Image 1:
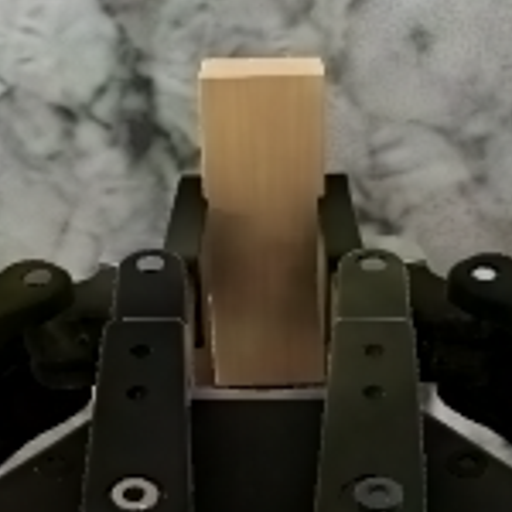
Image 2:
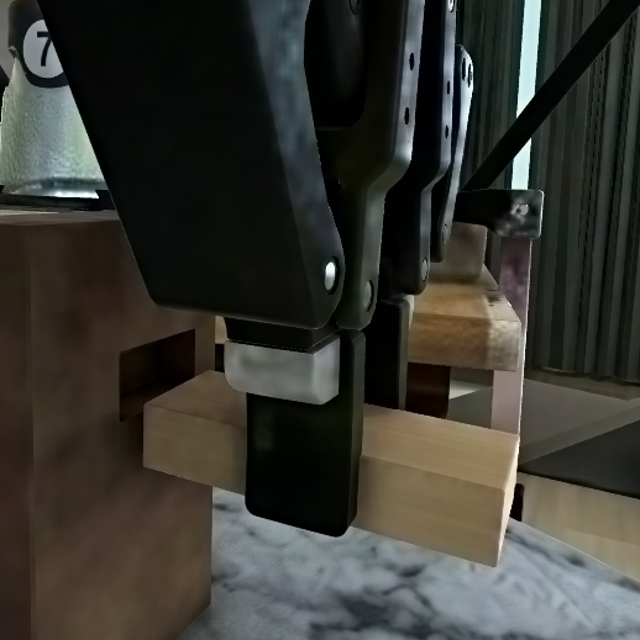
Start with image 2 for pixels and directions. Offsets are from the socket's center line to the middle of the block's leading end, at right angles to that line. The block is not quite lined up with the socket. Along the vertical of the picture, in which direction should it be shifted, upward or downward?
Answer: Upward
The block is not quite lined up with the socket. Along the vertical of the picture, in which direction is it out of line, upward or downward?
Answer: Downward
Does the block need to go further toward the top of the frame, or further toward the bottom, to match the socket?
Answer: Further toward the top
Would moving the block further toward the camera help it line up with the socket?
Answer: Yes
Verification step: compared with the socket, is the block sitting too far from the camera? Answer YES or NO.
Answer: YES
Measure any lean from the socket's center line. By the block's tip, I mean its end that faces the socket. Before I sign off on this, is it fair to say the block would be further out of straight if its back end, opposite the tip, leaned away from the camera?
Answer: Yes
